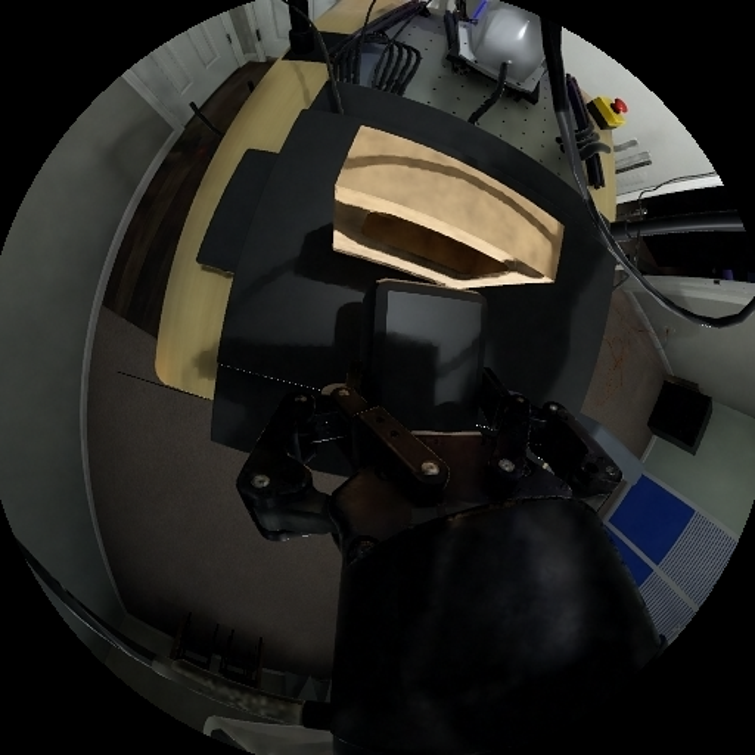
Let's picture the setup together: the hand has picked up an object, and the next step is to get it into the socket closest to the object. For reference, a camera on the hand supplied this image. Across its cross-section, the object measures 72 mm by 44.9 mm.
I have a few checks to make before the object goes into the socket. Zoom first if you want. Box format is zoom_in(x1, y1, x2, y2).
zoom_in(230, 140, 620, 530)
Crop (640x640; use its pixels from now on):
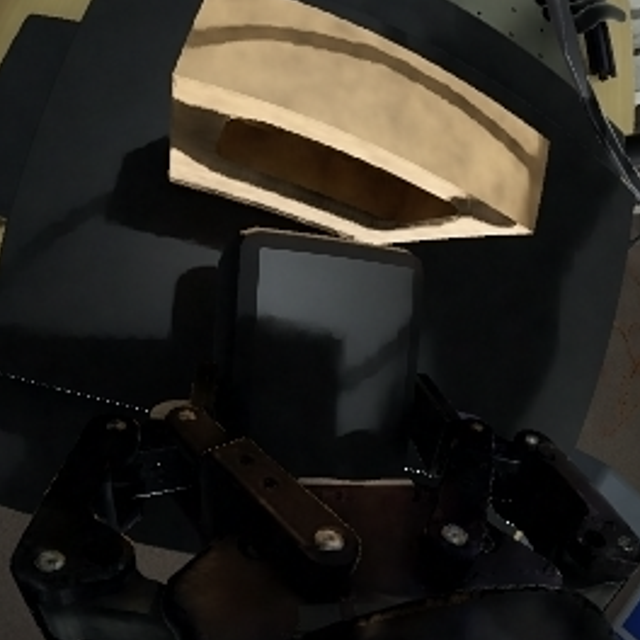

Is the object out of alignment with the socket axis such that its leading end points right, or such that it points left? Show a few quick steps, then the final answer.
Leading end at (320, 243)
50 mm back along its center line: (311, 375)
If it were straight, that would be at (282, 369)
The difference has a component of 29.9 px right
At about 2.63 px/mm, that's 29.9 / 2.63 = 11.4 mm
Its rear end leans asin(11.4 / 50) = 13° that way, so its leading end points left
So: left

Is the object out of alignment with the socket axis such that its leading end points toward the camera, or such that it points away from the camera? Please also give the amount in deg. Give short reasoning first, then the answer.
If it were straight, the object would be seen about 81° from end-on
It's seen about 79° from end-on
Its rear end leans 81 - 79 = 2° toward the camera, so its leading end points away from the camera
So: 2 degrees away

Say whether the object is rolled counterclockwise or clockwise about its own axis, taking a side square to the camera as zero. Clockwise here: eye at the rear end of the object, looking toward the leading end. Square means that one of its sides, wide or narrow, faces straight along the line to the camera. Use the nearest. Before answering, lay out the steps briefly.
Across its leading end, its midline runs from (237, 234) to (393, 255)
Square to the camera, that would run from (237, 240) to (402, 251)
So it's rolled about 20° clockwise
So: clockwise
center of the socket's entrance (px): (333, 176)
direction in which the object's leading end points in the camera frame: [0.06, -0.99, -0.14]
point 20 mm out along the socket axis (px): (315, 235)
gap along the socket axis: 17.2 mm
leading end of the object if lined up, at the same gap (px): (318, 226)
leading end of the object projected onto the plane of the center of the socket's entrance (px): (332, 202)
